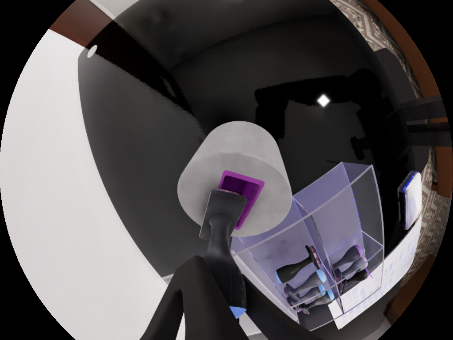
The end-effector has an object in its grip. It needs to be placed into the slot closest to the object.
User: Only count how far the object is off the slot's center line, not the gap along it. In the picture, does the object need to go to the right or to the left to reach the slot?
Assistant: It needs to go to the right.
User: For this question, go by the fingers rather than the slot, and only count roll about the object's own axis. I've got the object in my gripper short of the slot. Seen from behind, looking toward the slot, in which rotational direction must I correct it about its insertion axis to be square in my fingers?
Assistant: Clockwise
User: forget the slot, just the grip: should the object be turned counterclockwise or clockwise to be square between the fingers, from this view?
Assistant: clockwise
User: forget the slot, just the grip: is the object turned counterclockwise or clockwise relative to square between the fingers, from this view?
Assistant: counterclockwise
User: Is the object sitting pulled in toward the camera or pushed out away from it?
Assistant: Pushed out away from the camera, 5 mm.
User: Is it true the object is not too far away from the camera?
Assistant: No
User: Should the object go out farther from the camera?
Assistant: No
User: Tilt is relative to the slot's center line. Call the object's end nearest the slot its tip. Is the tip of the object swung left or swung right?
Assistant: It's swung left.
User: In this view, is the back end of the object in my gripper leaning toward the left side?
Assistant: No
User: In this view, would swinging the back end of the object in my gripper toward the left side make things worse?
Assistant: No
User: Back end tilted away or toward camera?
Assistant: toward
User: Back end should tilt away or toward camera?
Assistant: away
